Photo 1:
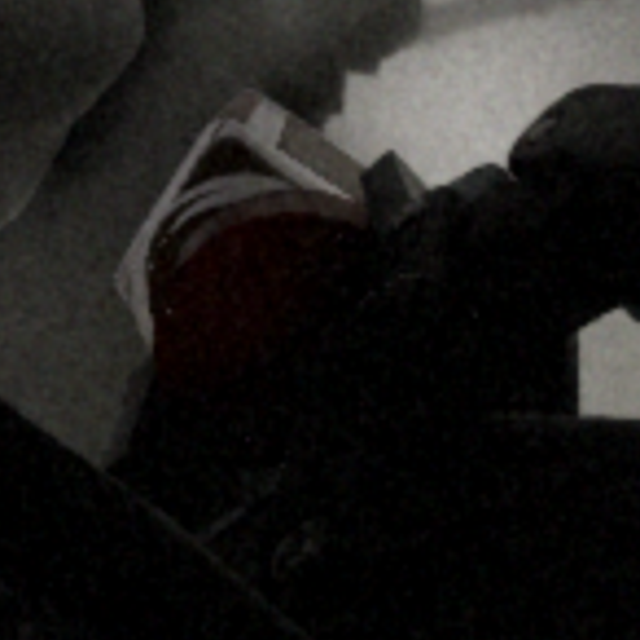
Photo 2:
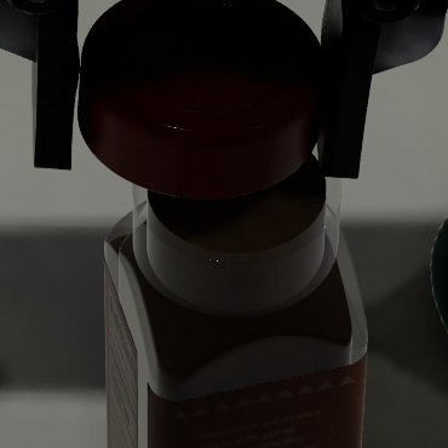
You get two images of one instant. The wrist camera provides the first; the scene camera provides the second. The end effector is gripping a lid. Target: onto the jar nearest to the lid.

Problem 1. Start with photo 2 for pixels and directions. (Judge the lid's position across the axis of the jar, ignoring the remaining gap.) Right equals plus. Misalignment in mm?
-7.1 mm

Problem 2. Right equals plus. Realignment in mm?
7.1 mm

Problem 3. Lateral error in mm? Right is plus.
-7.1 mm

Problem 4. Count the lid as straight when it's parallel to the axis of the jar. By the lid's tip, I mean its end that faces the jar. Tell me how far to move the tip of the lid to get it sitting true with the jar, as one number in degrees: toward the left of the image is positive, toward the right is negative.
-3°

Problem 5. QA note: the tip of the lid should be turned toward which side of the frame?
Right

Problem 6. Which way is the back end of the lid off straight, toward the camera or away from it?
Away from the camera, by 4°.

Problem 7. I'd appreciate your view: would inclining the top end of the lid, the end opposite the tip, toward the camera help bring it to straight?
Yes

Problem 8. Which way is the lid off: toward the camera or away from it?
Away from the camera, 6.9 mm.
